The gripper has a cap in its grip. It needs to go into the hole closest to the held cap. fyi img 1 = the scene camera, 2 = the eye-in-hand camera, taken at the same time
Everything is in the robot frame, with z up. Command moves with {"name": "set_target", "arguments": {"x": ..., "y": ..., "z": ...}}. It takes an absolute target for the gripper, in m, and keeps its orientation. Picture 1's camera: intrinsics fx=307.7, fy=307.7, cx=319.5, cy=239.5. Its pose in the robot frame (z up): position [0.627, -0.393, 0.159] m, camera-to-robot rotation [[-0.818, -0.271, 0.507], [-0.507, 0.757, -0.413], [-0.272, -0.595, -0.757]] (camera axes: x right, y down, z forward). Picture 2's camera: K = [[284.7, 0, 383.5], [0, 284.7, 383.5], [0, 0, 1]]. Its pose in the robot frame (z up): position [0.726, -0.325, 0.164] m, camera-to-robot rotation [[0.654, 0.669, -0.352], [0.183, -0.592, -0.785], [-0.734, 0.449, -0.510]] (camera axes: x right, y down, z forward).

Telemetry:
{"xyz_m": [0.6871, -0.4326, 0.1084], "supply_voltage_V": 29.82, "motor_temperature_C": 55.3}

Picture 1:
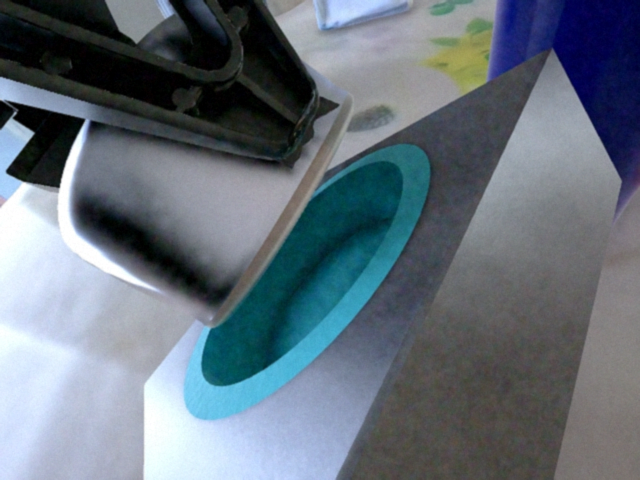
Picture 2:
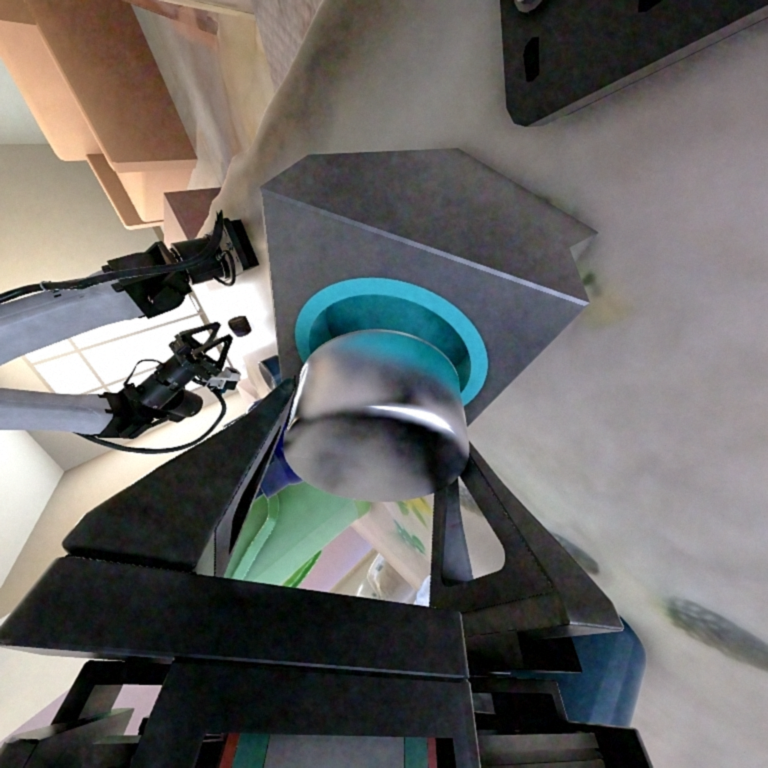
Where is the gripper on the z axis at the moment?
0.1084

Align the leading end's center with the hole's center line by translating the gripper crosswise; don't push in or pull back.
{"name": "set_target", "arguments": {"x": 0.6867, "y": -0.4246, "z": 0.1088}}
